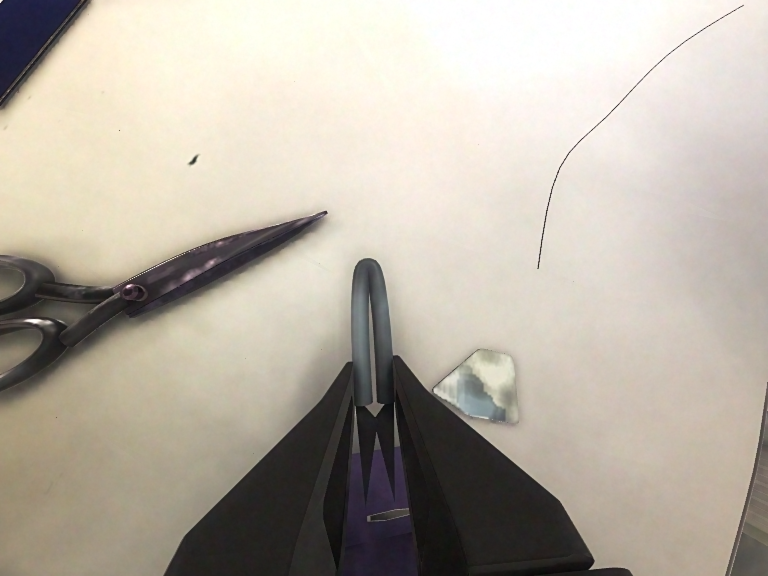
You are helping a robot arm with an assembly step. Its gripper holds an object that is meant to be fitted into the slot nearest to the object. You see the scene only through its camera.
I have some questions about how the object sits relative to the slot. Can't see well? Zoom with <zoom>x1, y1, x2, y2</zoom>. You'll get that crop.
<zoom>290, 370, 450, 530</zoom>
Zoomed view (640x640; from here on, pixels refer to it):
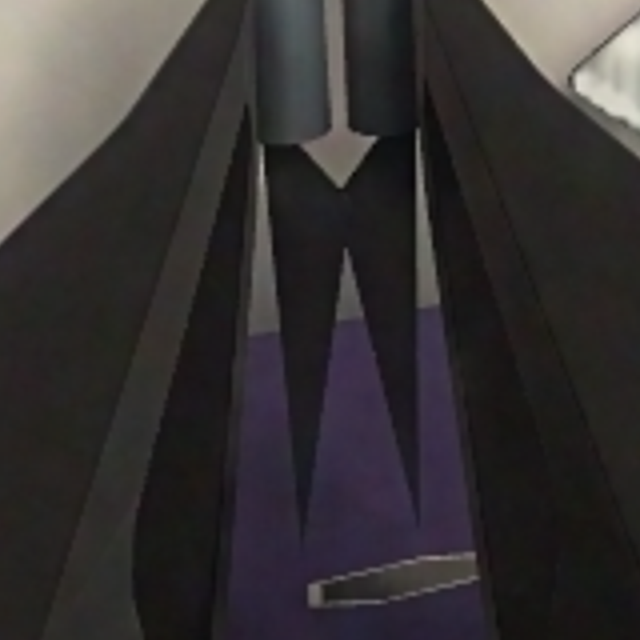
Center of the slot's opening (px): (403, 579)
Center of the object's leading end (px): (361, 537)
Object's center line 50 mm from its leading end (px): (335, 55)
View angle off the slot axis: 54 degrees
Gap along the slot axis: 2.6 mm
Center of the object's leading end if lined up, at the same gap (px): (401, 551)
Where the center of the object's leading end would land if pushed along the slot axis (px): (362, 565)
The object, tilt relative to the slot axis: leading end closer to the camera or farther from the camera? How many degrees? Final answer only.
Closer, 2 degrees
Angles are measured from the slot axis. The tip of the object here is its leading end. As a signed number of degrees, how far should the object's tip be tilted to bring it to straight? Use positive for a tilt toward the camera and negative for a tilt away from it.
-2°
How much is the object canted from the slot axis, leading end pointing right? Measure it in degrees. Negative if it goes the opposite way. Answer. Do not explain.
0
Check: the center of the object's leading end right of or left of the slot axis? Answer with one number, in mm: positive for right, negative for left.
-4.3
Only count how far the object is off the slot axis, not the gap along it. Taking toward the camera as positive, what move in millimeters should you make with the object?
2.4 mm
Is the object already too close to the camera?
No
